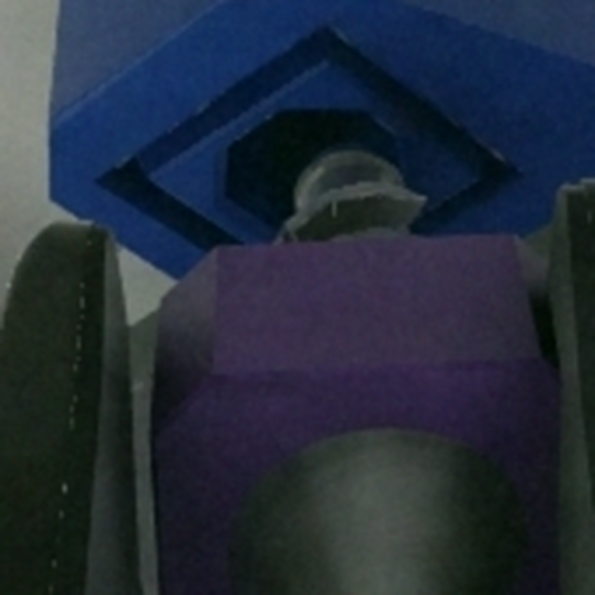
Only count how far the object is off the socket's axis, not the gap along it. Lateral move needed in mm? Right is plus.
-2 mm

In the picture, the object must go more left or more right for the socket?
More left

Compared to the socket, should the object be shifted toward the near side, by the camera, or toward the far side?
Toward the far side, 2 mm.

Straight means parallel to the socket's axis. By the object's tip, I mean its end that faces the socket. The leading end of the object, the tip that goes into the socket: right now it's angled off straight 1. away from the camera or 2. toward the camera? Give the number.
1

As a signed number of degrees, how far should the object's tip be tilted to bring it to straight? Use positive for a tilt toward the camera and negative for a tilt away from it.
+17°
